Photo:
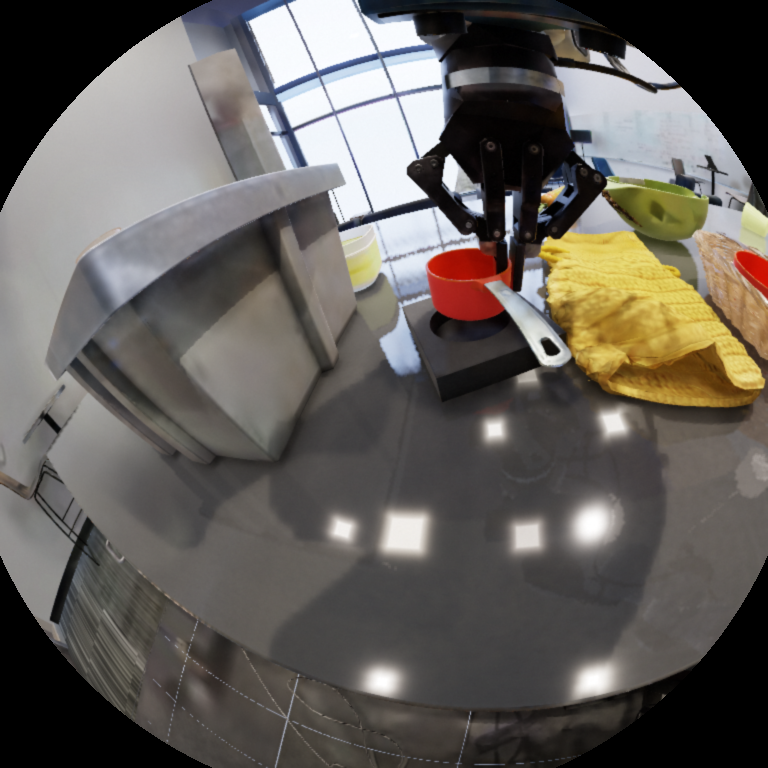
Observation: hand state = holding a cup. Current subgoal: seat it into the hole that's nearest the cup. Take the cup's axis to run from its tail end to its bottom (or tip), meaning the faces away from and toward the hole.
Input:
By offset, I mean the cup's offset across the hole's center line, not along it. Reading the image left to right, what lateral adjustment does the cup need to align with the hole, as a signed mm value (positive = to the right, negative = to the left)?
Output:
-3 mm
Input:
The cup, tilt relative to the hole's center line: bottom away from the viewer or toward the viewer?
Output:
Away
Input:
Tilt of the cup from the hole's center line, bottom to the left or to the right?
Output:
Left
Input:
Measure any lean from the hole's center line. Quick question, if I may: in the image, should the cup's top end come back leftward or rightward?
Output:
It should come back 5.8° leftward.
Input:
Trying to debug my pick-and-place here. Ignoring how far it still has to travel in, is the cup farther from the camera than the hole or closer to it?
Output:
Farther
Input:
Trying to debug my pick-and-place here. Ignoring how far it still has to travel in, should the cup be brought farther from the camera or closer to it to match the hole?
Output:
Closer
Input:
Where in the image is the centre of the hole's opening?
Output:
(469, 317)
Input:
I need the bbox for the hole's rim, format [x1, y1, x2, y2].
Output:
[429, 297, 510, 341]
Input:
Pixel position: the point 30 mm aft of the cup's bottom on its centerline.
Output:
(468, 265)
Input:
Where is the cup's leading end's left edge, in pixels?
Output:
(433, 303)
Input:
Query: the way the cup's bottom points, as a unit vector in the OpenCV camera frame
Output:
[0.21, 0.70, 0.69]
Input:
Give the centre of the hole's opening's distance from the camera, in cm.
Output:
22.8 cm
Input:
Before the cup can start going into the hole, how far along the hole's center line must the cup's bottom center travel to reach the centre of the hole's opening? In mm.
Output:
10 mm
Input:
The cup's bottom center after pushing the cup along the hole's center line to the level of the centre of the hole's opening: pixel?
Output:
(472, 312)
